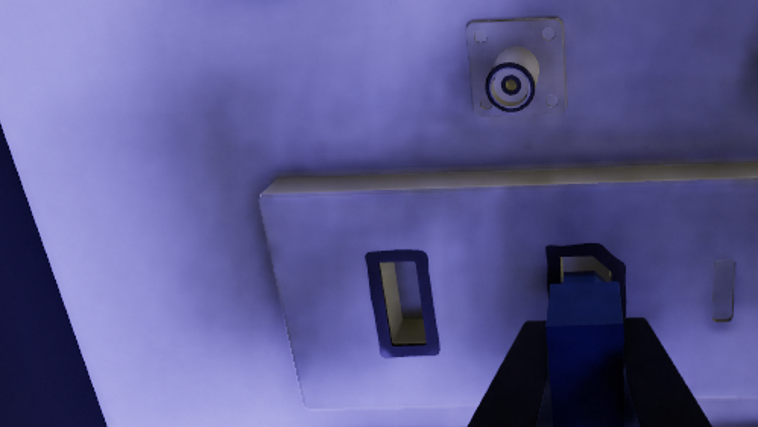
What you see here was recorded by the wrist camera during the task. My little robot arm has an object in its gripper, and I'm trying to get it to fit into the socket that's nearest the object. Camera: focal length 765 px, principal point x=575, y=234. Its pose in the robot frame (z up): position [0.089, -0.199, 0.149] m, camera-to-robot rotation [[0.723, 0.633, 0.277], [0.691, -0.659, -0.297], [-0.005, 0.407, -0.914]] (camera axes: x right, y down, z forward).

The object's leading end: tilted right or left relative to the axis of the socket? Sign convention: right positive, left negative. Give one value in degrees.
-0.1
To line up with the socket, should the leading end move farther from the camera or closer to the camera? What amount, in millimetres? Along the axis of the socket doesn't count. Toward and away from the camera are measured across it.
0.8 mm farther
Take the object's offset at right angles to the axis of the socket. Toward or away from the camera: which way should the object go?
Away from the camera
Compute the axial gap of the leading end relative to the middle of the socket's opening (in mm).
6.5
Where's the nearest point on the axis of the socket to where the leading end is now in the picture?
x=587, y=314
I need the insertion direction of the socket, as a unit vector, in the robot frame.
[0.00, 0.00, -1.00]
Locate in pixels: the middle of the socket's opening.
x=586, y=297
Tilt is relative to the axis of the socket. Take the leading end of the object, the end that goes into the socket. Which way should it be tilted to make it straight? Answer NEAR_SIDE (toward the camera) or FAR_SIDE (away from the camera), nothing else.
NEAR_SIDE
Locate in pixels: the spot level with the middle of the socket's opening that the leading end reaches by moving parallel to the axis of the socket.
x=585, y=294
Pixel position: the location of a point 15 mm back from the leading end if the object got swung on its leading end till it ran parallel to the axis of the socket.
x=586, y=353
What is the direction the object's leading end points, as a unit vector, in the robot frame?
[0.05, -0.05, -1.00]
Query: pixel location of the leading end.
x=585, y=310
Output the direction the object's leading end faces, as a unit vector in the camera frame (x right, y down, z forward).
[0.01, -0.34, 0.94]
